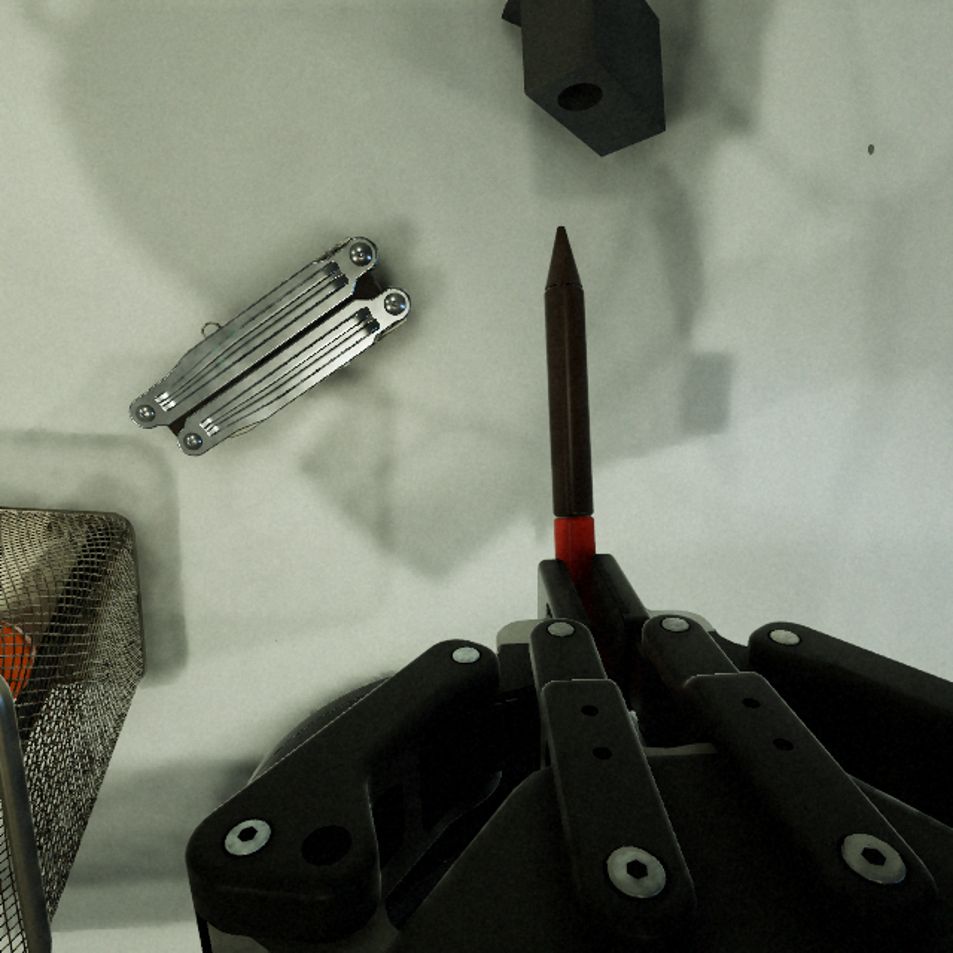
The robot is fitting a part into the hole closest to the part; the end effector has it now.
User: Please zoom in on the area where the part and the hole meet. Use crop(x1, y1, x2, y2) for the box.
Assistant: crop(310, 0, 760, 450)
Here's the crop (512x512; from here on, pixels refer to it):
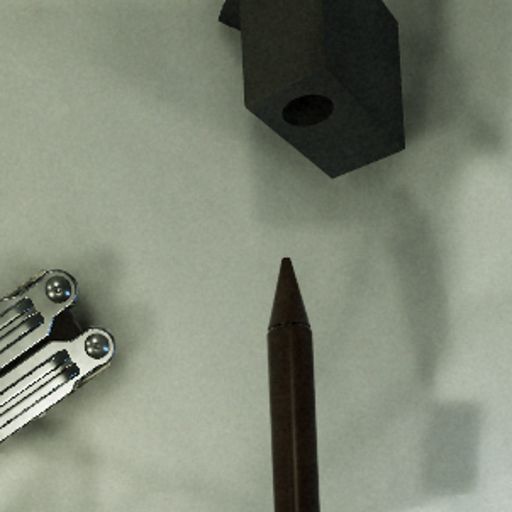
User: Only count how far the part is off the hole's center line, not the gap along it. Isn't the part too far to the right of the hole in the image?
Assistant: No
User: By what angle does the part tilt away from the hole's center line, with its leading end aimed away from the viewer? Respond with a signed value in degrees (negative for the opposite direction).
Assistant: -1.1
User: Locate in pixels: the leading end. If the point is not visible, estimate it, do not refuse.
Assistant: [286, 258]
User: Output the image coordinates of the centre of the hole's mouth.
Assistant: [307, 111]
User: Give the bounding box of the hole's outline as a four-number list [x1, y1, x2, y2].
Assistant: [282, 94, 333, 126]
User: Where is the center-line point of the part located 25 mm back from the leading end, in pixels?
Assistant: [290, 368]
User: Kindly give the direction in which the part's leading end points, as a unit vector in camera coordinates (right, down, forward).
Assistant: [-0.04, -1.00, 0.02]
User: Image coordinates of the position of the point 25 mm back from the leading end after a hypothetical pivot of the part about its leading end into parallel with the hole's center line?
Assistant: [291, 367]
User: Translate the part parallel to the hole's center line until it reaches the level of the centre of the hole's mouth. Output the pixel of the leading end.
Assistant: [278, 113]
